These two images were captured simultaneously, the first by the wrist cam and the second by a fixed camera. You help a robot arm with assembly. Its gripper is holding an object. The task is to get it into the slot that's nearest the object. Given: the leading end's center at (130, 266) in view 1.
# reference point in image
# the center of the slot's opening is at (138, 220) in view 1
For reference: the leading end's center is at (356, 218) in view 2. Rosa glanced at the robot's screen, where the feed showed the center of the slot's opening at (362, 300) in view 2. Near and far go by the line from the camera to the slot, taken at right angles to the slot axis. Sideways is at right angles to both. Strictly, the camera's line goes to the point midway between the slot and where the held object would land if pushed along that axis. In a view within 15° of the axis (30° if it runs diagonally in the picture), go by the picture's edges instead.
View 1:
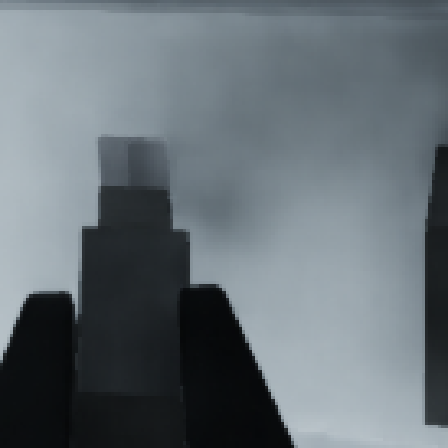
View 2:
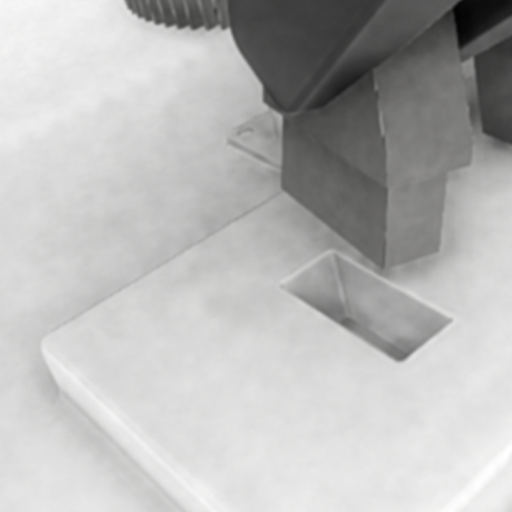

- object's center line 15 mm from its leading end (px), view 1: (130, 360)
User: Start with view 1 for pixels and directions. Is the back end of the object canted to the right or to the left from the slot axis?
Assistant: right
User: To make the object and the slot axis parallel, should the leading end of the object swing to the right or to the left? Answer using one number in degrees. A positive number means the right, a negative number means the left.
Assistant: +15
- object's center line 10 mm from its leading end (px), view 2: (362, 126)
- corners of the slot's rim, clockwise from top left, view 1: (96, 135), (167, 139), (178, 301), (111, 295)
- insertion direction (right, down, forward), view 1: [0.31, -0.37, 0.87]
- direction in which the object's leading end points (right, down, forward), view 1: [0.05, -0.43, 0.90]
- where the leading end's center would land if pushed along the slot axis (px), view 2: (373, 291)
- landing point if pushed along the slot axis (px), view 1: (153, 219)
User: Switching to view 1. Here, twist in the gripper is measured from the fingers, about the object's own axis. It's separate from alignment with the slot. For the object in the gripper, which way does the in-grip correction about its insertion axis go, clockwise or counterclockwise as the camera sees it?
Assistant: counterclockwise
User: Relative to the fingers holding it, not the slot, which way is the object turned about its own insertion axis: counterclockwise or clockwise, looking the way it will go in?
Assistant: Clockwise
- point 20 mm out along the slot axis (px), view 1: (86, 322)
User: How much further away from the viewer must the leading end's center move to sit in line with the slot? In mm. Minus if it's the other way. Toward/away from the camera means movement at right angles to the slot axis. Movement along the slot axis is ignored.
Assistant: +0.9
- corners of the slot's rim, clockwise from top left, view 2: (277, 284), (331, 248), (454, 318), (400, 362)
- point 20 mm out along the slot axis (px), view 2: (325, 138)
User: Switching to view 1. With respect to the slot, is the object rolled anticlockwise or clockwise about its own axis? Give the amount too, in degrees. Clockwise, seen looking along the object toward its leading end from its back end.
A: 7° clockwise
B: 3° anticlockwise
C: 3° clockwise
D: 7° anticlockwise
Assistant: A
